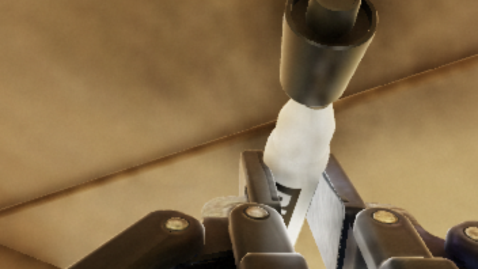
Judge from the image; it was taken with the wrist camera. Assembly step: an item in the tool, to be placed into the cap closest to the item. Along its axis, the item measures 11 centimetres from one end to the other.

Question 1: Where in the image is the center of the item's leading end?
[314, 96]
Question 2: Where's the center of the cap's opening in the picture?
[312, 80]
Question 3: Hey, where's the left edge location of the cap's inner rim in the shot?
[281, 72]
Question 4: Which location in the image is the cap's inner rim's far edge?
[318, 58]
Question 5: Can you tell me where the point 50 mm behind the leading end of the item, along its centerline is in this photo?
[281, 199]
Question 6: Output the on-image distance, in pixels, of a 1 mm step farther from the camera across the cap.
3.3
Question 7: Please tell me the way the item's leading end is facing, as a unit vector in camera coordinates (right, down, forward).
[0.04, -0.62, -0.78]
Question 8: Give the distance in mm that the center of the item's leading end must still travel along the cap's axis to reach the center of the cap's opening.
3.5 mm
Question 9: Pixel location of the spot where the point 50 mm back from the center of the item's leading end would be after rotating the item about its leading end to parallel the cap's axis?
[286, 190]
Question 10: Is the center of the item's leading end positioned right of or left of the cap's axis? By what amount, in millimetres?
right, 1.6 mm
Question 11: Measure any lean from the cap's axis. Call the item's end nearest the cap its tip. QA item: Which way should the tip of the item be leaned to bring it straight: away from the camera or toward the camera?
The tip should be leaned 4° toward the camera.
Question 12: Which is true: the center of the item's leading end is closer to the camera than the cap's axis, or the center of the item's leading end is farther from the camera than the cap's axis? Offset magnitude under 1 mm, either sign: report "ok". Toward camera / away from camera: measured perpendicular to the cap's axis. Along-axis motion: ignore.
closer
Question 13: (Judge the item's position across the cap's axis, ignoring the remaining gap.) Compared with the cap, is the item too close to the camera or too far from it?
Too close
